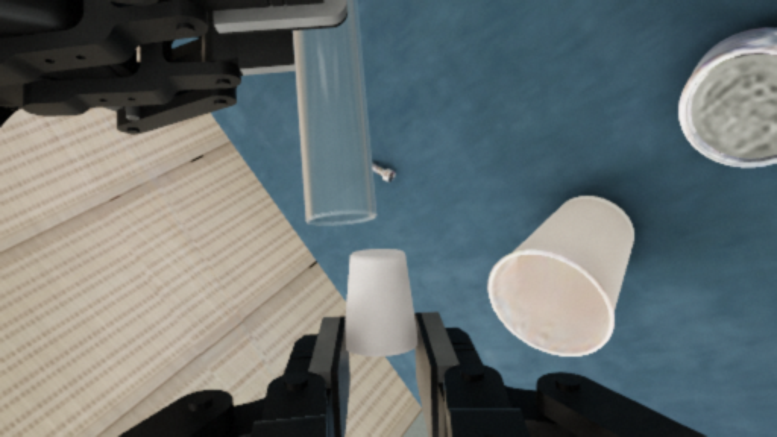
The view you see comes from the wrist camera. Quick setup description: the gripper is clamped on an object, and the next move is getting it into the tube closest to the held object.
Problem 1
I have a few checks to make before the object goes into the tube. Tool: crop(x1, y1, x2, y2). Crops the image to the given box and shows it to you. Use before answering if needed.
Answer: crop(270, 150, 480, 360)
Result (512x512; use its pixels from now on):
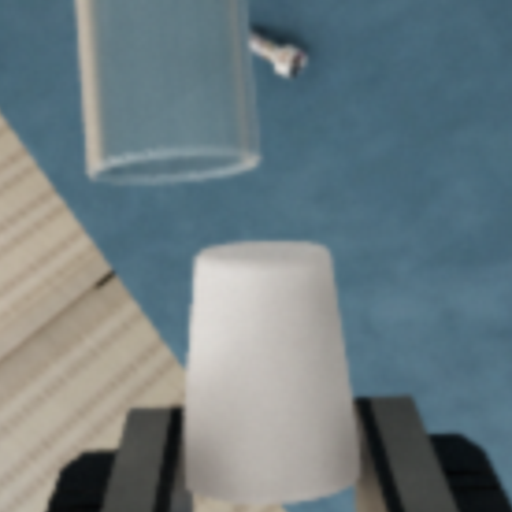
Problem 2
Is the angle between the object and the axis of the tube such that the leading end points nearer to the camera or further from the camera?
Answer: nearer
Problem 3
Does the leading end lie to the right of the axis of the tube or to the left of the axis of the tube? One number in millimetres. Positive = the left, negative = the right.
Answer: -9.4
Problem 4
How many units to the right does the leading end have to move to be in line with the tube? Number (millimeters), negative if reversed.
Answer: -9.4
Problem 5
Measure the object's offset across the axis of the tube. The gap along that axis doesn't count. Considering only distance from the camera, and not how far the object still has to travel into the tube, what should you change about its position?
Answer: Move it farther from the camera
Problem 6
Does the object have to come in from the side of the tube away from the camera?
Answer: No
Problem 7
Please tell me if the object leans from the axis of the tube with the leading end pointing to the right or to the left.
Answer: right
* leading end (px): (262, 250)
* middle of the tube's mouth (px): (175, 170)
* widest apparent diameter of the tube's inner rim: 154 px
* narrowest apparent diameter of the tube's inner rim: 23 px
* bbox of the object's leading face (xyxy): [194, 240, 330, 260]
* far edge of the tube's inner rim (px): (178, 181)
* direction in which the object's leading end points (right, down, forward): [-0.03, -1.00, -0.08]
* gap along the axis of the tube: 11.4 mm
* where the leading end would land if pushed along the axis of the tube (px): (254, 150)
